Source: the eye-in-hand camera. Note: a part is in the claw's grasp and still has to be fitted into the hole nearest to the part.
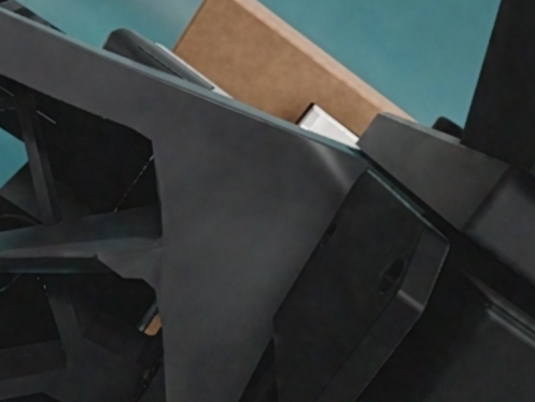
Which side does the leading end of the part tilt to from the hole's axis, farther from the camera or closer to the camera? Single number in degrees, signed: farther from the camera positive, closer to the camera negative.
1
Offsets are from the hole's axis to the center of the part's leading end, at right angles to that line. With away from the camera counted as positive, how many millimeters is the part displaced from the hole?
-3.0 mm
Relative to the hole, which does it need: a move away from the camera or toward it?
away
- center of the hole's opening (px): (310, 167)
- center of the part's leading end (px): (310, 165)
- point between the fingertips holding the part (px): (258, 238)
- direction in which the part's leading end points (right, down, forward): [0.03, -0.40, 0.92]
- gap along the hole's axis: 6.0 mm
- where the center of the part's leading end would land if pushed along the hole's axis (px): (312, 157)
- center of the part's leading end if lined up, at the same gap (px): (309, 175)
